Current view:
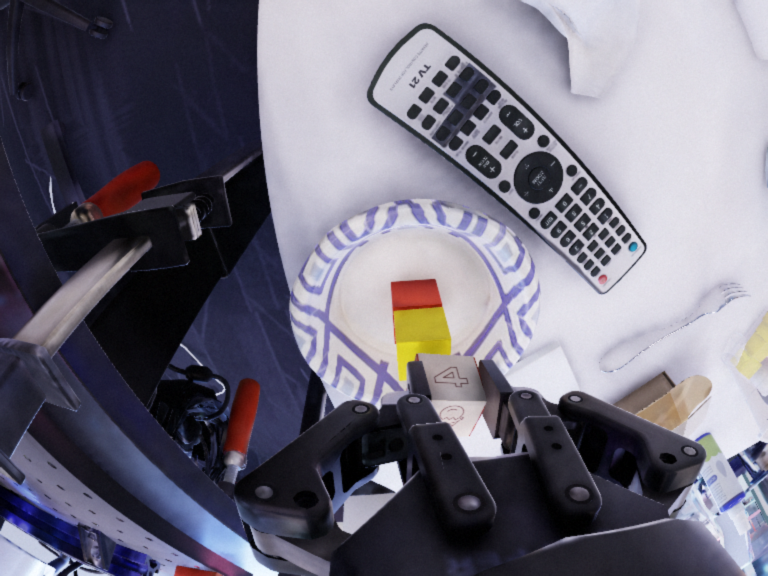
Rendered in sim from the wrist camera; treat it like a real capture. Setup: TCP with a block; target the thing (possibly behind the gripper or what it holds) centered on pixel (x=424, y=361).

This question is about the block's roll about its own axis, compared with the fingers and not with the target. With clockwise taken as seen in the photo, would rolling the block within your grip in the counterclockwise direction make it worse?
No
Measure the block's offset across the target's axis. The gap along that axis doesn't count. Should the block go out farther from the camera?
Yes
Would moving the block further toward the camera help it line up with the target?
No
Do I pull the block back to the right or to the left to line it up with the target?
left
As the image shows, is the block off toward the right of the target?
Yes
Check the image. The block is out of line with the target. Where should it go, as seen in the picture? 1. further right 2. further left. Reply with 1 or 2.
2
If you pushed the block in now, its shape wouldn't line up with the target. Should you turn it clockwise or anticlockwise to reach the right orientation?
Turn it anticlockwise.
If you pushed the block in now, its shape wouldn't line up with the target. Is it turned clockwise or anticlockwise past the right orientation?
It's turned clockwise past it.
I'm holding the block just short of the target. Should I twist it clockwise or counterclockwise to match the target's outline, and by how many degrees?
Counterclockwise, 13 degrees.
